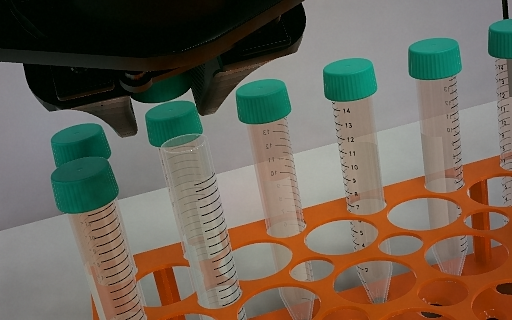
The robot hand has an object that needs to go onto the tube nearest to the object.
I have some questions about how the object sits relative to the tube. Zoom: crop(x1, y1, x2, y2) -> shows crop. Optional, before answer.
crop(100, 30, 250, 180)
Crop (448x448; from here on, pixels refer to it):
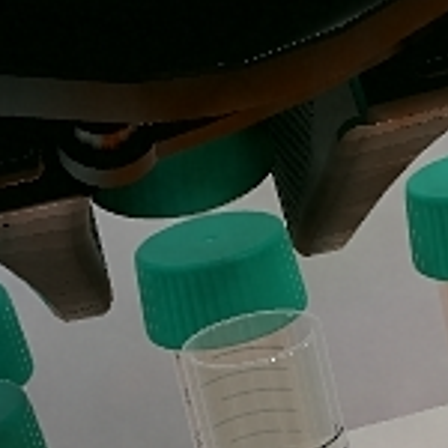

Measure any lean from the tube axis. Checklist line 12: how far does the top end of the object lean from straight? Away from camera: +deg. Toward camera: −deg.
-11°
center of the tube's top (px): (251, 338)
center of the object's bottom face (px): (181, 171)
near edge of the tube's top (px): (257, 364)
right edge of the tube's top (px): (322, 321)
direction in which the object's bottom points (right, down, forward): [0.12, 0.82, 0.56]
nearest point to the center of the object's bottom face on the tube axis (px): (211, 164)
